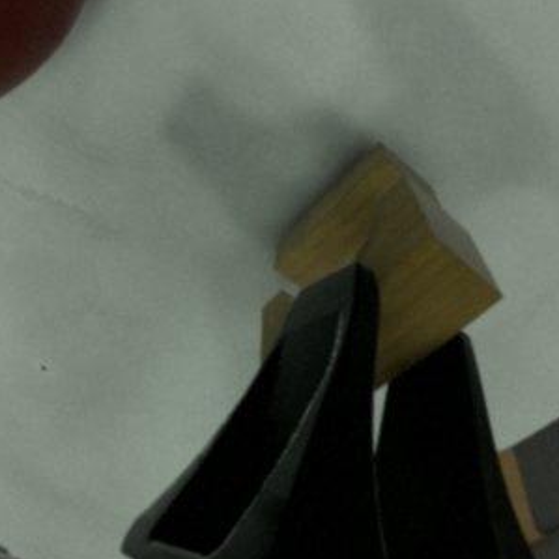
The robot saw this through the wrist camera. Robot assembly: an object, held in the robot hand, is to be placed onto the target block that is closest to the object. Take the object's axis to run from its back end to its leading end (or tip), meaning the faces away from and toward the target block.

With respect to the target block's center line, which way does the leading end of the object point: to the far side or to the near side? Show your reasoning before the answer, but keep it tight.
If it were straight, the object would be seen about 37° from end-on
It's seen about 40° from end-on
Its back end leans 40 - 37 = 3° to the far side, so its leading end points to the near side
=> near side
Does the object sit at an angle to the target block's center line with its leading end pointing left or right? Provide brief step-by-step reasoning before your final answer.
Leading end at [363, 272]
20 mm back along its center line: [374, 320]
If it were straight, that would be at [369, 319]
The difference has a component of 4.8 px right
At about 3.93 px/mm, that's 4.8 / 3.93 = 1.2 mm
Its back end leans asin(1.2 / 20) = 3° that way, so its leading end points left
=> left
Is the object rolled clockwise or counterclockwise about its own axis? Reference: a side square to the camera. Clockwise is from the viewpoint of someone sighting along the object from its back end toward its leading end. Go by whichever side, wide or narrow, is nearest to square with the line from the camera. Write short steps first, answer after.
Across its leading end, its midline runs from [297, 329] to [439, 205]
Square to the camera, that would run from [265, 294] to [461, 249]
So it's rolled about 35° counterclockwise
=> counterclockwise
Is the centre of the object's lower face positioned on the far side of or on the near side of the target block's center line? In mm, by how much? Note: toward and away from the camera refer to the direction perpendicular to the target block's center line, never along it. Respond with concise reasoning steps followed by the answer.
Leading end at [363, 272], target block at [354, 239]
Gap along the axis ≈ 29.2 mm
Pushed straight on, it lands at [356, 220]
Its miss has a component of 18.7 px to the near side
Scale that way ≈ 2.49 px/mm
Offset = 18.7 / 2.49 = 7.5 mm
=> 7.5 mm to the near side
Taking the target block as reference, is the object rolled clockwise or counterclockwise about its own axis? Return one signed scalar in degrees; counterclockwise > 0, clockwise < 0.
-1
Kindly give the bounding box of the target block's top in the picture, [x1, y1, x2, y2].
[271, 155, 443, 308]
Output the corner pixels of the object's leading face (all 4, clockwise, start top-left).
[260, 307], [403, 172], [470, 233], [331, 348]
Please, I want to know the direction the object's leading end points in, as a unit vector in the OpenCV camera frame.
[-0.08, -0.61, 0.79]
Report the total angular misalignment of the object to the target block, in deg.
4
